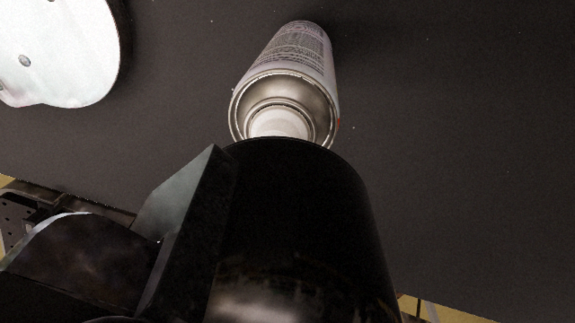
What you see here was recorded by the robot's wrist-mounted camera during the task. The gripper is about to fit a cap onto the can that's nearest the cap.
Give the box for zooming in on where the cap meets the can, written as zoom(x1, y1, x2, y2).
zoom(130, 43, 410, 323)
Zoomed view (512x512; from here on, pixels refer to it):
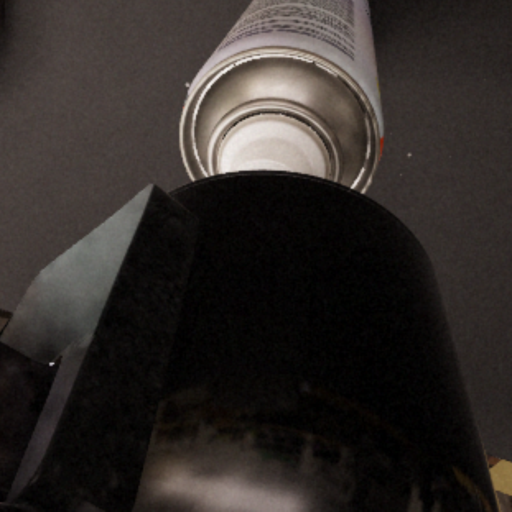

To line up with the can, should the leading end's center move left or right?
left

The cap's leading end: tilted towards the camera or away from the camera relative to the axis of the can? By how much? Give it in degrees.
away, 1°

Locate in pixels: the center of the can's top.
[265, 197]

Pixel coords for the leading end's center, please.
[270, 317]

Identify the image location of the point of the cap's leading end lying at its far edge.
[244, 421]

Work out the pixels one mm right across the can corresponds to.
4.7

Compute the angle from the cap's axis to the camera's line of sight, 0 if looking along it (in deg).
43°

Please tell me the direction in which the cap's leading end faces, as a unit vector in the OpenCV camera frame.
[0.04, -0.54, 0.84]

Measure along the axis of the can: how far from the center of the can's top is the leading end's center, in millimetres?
35.3 mm

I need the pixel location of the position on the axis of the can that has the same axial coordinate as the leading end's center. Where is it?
[236, 310]

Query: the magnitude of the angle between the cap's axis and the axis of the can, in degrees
3°
